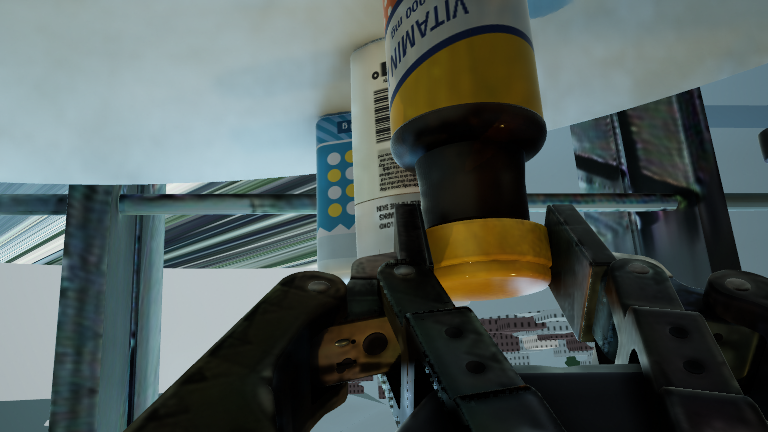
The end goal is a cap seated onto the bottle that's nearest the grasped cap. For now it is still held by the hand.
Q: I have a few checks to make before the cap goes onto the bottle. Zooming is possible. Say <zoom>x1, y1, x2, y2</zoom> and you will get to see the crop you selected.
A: <zoom>380, 180, 620, 420</zoom>
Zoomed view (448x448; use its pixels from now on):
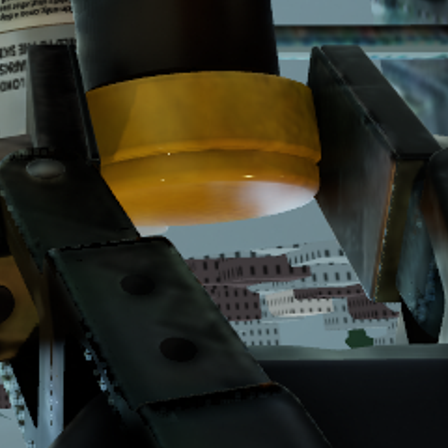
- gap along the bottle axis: 3.1 mm
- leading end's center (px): (182, 109)

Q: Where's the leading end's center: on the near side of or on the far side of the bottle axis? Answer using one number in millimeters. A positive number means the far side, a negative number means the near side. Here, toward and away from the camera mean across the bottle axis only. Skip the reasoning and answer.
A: -1.6
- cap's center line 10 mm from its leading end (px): (188, 172)
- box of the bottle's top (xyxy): [80, 66, 281, 116]
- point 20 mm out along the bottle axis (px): (191, 219)
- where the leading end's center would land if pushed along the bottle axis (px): (180, 91)
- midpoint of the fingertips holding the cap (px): (186, 102)
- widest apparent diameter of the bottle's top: 202 px
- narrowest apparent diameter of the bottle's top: 46 px
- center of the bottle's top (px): (179, 93)

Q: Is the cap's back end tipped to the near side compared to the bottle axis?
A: yes

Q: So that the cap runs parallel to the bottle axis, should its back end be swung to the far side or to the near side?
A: far side
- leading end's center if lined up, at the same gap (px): (181, 112)

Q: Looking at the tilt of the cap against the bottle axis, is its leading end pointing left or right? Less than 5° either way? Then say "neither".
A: neither
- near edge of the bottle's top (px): (177, 68)
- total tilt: 2°
